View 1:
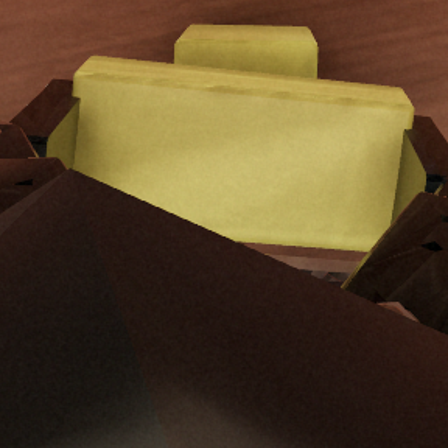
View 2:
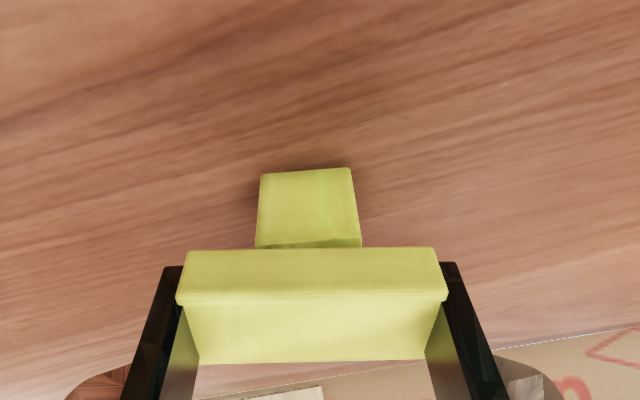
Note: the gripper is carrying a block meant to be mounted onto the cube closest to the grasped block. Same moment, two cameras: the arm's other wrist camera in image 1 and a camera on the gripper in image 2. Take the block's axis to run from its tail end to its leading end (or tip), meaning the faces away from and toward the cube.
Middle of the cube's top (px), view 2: [311, 274]
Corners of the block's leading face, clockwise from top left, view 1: [89, 53], [404, 86], [384, 225], [76, 199]
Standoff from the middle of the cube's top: 7 mm
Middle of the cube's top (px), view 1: [243, 110]
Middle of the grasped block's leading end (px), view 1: [241, 142]
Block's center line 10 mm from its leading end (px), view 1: [240, 158]
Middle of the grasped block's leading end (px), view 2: [311, 283]
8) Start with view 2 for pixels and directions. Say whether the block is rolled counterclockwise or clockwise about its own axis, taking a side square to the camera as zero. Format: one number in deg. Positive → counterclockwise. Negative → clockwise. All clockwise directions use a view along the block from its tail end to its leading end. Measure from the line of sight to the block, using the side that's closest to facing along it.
-1
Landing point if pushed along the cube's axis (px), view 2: [310, 263]
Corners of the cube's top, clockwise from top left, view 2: [251, 245], [362, 236], [363, 299], [268, 306]
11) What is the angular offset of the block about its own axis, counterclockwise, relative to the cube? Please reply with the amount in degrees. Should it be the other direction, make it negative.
-5
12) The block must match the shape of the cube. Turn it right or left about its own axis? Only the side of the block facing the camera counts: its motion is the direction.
Left
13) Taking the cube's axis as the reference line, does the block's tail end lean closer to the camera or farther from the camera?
Closer
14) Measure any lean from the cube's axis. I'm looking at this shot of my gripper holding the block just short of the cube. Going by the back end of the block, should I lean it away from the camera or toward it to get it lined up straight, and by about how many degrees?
Away from the camera, 4°
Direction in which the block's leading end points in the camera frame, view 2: [-0.03, -0.64, 0.77]
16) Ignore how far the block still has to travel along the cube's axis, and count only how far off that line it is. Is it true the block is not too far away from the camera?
Yes
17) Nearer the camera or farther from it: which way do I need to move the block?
Farther from it.
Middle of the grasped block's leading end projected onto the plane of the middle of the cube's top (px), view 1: [242, 134]
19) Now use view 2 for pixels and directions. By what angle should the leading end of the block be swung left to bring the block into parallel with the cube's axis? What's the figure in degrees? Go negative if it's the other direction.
0
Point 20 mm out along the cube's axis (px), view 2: [313, 339]
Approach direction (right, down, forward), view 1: [-0.10, -0.11, 0.99]
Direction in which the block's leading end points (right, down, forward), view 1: [-0.10, -0.17, 0.98]
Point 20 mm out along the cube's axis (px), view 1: [242, 132]
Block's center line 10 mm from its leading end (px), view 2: [312, 315]
